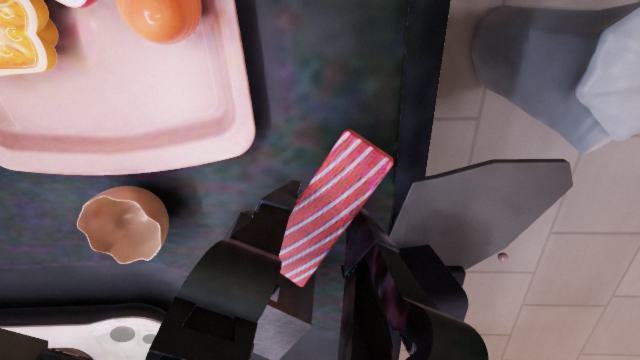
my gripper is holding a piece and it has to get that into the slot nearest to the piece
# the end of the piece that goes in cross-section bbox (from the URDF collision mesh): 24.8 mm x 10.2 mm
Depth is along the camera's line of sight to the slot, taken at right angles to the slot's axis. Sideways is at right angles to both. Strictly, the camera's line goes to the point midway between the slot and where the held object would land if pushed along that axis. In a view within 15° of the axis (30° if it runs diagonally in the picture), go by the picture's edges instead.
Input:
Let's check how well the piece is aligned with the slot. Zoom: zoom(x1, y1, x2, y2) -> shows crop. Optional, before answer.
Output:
zoom(190, 90, 430, 330)
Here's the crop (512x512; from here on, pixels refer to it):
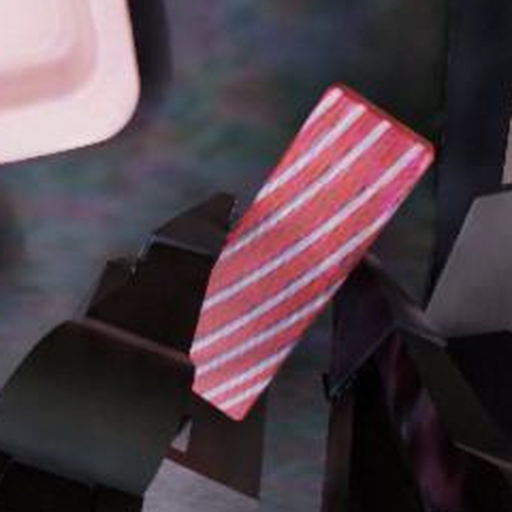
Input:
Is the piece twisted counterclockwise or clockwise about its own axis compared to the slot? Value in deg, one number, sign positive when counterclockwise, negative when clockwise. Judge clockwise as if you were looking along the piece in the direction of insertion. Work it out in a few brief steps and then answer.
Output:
Across its leading end, its midline runs from x=156, y=351 to x=244, y=412
Matched to the slot, that would run from x=152, y=358 to x=245, y=404
So it's rolled about 15° clockwise
Answer: -15
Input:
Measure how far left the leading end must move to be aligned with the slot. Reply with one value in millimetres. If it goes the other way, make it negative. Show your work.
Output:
Leading end at x=199, y=381, slot at x=141, y=411
Gap along the axis ≈ 12.6 mm
Pushed straight in, it lands at x=173, y=414
Its miss has a component of 26.9 px right
Scale that way ≈ 4.26 px/mm
Offset = 26.9 / 4.26 = 6.3 mm
Answer: +6.3
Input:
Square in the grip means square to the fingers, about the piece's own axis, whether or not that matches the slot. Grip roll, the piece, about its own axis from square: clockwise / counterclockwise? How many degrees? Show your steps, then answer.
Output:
Across its leading end, its midline runs from x=156, y=351 to x=244, y=412
Square in the fingers, that would run from x=152, y=360 to x=245, y=402
So it's rolled about 18° clockwise
Answer: clockwise, 18°
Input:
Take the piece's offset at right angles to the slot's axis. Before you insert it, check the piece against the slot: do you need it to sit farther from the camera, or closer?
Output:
Closer
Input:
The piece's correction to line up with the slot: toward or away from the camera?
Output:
Toward
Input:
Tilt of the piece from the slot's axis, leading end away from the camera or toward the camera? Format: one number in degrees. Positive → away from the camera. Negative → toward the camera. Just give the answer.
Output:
-8
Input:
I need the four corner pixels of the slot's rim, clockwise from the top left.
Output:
x=98, y=371, x=192, y=417, x=185, y=453, x=85, y=405
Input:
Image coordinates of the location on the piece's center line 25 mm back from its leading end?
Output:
x=256, y=300
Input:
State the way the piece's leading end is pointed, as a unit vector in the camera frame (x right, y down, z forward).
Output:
[-0.53, 0.80, 0.29]
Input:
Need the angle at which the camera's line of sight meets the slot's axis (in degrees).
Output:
45°
